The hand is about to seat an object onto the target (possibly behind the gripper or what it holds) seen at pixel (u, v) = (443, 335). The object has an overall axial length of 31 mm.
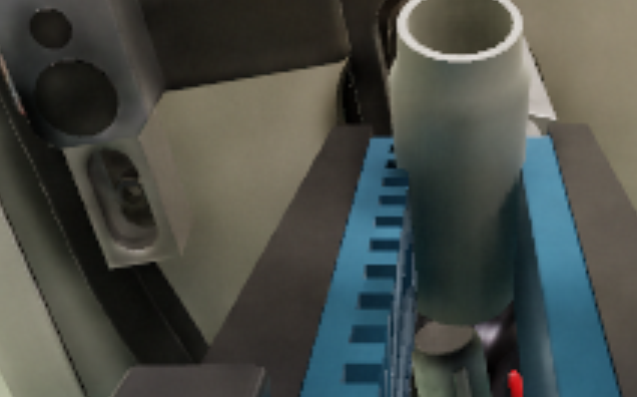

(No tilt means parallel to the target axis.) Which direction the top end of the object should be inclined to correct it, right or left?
It should be inclined to the left.
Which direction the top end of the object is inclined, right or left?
It is inclined to the right.
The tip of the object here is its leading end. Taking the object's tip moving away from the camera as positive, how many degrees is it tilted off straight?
20°
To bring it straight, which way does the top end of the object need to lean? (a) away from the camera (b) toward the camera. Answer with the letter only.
a
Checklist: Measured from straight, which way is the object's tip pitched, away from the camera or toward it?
The tip is pitched 20° away from the camera.
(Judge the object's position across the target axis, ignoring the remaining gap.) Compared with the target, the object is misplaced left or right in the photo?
Right
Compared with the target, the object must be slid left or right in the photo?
Left
